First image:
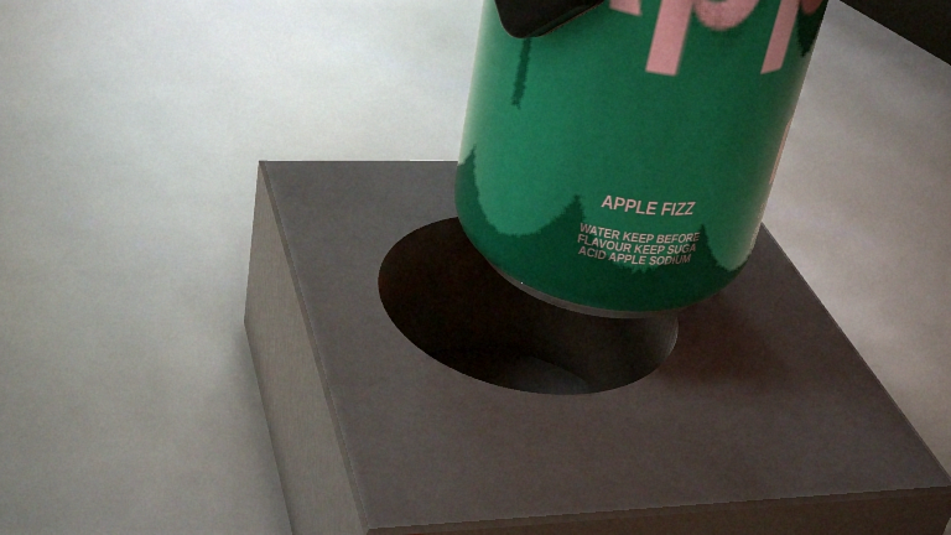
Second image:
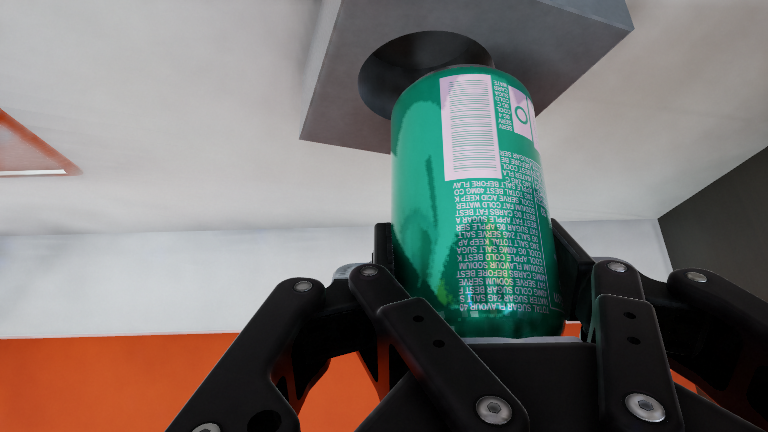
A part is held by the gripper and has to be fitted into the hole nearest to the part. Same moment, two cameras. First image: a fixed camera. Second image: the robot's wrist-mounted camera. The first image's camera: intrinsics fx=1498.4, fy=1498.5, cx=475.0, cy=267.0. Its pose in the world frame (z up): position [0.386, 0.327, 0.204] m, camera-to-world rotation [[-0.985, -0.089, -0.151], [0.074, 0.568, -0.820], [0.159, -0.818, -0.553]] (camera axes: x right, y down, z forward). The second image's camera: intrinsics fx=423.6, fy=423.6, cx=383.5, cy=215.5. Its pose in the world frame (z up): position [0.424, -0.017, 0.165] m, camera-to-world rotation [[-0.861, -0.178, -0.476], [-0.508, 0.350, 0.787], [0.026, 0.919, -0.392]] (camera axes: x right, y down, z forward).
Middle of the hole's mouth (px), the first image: (529, 297)
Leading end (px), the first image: (596, 244)
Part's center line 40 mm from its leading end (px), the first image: (638, 60)
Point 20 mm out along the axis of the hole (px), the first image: (548, 209)
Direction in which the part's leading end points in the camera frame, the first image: [-0.14, 0.80, 0.58]
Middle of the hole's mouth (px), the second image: (425, 84)
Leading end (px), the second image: (458, 102)
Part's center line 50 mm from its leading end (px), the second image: (467, 212)
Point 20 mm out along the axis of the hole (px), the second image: (428, 123)
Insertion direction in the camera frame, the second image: [-0.03, -0.92, 0.39]
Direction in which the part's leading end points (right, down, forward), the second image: [0.01, -0.92, 0.38]
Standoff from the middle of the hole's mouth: 9 mm
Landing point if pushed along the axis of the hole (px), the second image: (456, 85)
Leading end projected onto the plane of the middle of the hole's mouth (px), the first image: (586, 284)
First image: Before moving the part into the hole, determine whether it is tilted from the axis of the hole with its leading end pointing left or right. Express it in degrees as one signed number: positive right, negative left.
1
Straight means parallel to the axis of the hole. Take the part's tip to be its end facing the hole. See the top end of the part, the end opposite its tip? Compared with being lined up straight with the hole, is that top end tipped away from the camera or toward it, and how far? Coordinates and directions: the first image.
Toward the camera, 2 degrees.
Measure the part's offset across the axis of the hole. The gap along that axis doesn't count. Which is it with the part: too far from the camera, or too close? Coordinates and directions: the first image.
Too far from the camera, 9 mm.
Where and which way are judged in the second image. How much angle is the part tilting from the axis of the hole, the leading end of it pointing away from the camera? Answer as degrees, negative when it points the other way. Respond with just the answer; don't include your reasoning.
0
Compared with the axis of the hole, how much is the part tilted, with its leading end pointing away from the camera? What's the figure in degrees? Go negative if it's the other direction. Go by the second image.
0
